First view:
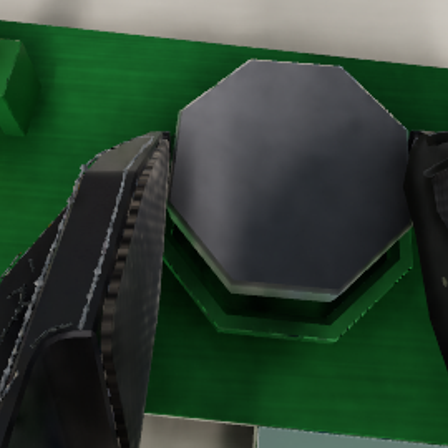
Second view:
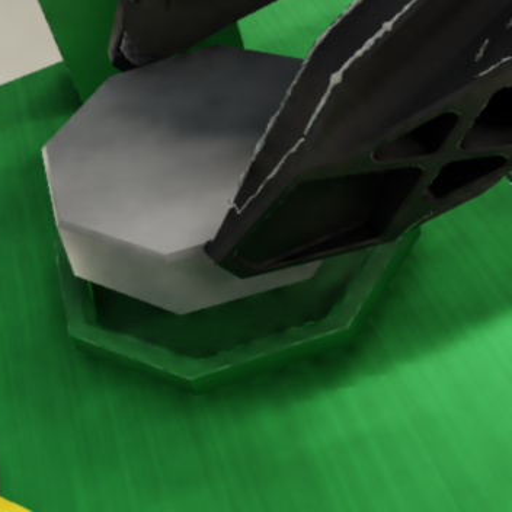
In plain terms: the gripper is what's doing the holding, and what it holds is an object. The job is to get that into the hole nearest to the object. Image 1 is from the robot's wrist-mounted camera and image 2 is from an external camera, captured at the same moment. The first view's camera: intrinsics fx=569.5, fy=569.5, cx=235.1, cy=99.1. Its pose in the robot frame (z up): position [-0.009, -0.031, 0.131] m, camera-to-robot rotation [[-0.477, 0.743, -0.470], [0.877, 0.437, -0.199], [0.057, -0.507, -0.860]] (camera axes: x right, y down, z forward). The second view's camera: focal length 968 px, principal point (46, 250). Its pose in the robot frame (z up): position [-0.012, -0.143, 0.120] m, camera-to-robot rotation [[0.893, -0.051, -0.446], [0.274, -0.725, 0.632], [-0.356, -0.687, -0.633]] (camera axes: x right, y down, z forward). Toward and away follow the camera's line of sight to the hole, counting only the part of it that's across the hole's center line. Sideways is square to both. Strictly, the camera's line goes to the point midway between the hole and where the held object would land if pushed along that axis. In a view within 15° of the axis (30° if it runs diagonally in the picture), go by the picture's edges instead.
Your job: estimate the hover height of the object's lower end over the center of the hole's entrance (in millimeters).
7.4 mm

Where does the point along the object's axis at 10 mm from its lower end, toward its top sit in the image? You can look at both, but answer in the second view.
(195, 148)

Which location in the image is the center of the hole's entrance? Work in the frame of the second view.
(221, 229)

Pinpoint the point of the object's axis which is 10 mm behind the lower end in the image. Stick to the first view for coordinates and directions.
(290, 167)

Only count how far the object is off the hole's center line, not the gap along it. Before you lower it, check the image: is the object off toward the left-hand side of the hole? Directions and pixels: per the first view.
Yes

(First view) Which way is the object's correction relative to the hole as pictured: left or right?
Right

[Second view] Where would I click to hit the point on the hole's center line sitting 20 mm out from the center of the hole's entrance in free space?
(187, 131)

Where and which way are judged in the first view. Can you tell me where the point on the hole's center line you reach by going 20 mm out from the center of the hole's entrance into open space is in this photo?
(297, 161)

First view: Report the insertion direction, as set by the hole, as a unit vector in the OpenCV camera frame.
[-0.06, 0.51, 0.86]

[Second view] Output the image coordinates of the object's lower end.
(206, 198)

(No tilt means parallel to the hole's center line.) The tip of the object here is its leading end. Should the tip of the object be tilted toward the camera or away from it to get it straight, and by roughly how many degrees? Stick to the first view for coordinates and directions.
Toward the camera, 5°

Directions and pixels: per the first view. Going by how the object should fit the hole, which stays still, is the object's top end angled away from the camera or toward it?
The top end is angled 5 degrees toward the camera.

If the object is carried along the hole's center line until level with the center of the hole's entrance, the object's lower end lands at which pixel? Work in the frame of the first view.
(280, 197)

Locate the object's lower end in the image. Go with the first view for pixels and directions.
(285, 184)

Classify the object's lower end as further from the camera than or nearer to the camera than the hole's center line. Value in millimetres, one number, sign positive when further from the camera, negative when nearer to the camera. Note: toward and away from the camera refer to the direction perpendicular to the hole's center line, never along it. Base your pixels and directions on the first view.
0.4

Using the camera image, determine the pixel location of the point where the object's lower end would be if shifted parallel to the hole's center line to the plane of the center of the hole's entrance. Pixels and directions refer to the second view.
(218, 232)

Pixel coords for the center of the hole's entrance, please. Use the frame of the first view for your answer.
(283, 200)

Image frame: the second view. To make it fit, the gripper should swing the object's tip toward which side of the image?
Right

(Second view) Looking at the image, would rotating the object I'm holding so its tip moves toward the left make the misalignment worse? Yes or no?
Yes
